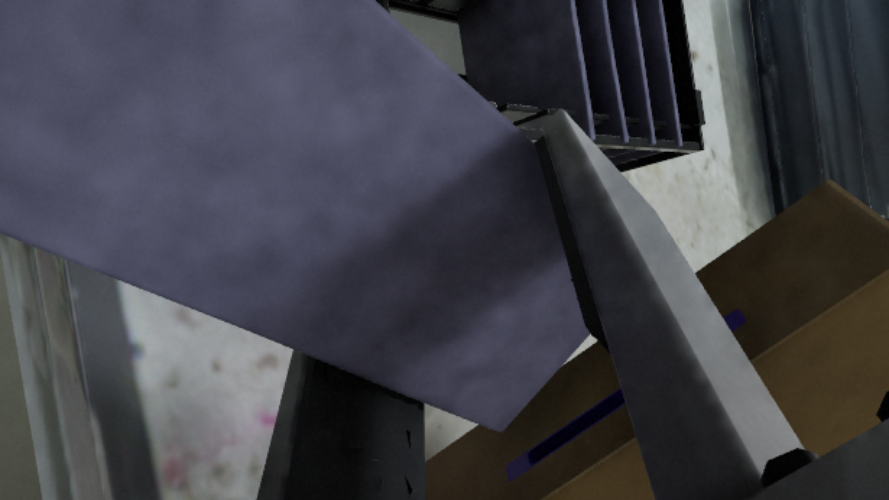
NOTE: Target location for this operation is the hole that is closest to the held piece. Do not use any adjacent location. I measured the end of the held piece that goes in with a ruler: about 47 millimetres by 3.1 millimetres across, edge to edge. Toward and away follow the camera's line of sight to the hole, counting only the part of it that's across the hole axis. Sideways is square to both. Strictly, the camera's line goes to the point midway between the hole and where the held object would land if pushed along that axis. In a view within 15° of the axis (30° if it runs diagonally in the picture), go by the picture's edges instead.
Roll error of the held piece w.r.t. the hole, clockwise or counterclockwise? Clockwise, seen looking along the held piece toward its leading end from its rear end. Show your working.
Across its leading end, its midline runs from (500, 429) to (657, 255)
Matched to the hole, that would run from (493, 416) to (667, 266)
So it's rolled about 9° counterclockwise
=> Counterclockwise

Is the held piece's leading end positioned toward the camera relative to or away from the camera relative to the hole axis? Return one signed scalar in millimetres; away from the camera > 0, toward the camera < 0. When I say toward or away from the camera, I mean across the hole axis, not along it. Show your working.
Leading end at (576, 344), hole at (620, 397)
Gap along the axis ≈ 17.0 mm
Pushed straight in, it lands at (621, 393)
Its miss has a component of 2.1 px away from the camera
Scale that way ≈ 3.23 px/mm
Offset = 2.1 / 3.23 = 0.7 mm
=> 0.7

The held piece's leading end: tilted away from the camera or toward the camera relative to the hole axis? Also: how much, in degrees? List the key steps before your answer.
If it were straight, the held piece would be seen about 54° from end-on
It's seen about 41° from end-on
Its rear end leans 54 - 41 = 13° toward the camera, so its leading end points away from the camera
=> Away, 13°

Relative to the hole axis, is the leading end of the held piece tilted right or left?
Right

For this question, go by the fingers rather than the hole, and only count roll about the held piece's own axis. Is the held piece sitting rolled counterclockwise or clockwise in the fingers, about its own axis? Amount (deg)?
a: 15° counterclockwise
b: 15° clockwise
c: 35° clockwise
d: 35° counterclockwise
a
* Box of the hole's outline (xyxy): [529, 328, 717, 462]
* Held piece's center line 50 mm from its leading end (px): (385, 228)
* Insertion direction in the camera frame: [0.57, 0.62, 0.54]
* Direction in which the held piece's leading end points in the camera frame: [0.60, 0.38, 0.71]
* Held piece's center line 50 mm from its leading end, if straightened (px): (405, 156)
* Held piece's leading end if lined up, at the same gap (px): (575, 348)
